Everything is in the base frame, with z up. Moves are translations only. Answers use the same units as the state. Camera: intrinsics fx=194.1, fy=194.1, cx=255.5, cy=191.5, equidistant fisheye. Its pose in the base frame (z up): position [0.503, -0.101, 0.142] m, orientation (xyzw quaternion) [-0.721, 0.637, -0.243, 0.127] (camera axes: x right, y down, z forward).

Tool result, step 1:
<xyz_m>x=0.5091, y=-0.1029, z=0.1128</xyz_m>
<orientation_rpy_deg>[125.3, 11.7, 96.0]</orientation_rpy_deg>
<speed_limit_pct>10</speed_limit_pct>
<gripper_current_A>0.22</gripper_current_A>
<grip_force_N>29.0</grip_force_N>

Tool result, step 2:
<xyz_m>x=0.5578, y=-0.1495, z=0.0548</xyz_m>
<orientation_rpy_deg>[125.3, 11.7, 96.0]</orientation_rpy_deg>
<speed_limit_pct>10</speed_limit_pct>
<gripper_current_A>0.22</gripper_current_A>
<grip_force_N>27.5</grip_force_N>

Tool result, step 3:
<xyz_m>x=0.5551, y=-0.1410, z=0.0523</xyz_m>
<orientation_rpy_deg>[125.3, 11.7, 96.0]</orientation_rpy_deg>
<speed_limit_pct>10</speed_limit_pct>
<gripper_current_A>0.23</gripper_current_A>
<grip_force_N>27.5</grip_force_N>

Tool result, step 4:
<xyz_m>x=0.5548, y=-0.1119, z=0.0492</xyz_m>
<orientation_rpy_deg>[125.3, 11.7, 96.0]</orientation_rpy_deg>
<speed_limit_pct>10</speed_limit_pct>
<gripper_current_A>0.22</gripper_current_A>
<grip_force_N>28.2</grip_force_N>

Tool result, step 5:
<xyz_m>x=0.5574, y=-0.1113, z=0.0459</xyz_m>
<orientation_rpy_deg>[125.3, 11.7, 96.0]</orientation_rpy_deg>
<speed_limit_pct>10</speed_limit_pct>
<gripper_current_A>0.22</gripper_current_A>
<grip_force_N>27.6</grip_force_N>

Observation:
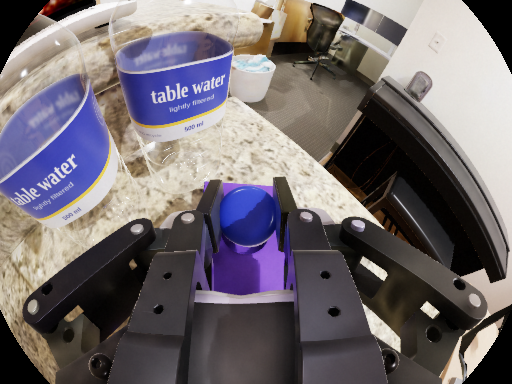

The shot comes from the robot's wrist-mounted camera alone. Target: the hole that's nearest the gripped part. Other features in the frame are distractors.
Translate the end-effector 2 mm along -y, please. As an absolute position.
x=0.5574, y=-0.1133, z=0.0459
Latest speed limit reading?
10%
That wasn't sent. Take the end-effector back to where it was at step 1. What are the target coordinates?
x=0.5091, y=-0.1029, z=0.1128
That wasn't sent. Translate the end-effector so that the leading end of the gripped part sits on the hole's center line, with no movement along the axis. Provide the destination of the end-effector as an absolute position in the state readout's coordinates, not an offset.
x=0.5576, y=-0.1118, z=0.0459
